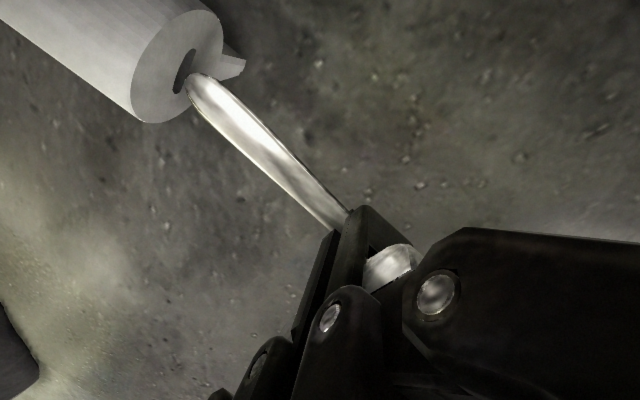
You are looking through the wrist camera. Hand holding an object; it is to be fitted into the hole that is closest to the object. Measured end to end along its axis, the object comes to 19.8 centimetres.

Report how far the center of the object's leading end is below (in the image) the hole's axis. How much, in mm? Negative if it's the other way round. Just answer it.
+0.5
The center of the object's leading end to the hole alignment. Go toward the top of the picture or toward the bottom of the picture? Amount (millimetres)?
up, 0.5 mm
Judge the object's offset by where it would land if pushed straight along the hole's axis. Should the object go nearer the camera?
Yes
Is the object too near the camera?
No
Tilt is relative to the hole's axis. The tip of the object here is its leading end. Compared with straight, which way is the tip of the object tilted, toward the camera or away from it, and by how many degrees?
Away from the camera, 1.7°
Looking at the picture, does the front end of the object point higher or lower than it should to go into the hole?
higher
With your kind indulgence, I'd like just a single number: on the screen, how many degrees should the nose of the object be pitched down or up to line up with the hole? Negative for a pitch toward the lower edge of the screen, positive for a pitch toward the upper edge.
-5.3°
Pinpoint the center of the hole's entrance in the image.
(182, 72)
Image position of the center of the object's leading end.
(188, 78)
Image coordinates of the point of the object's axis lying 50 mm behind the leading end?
(317, 197)
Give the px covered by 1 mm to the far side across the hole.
2.0
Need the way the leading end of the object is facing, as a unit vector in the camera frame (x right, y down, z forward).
[-0.73, -0.67, -0.11]
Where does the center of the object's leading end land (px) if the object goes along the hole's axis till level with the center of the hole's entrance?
(184, 76)
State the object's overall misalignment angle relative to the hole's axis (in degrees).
5.5°
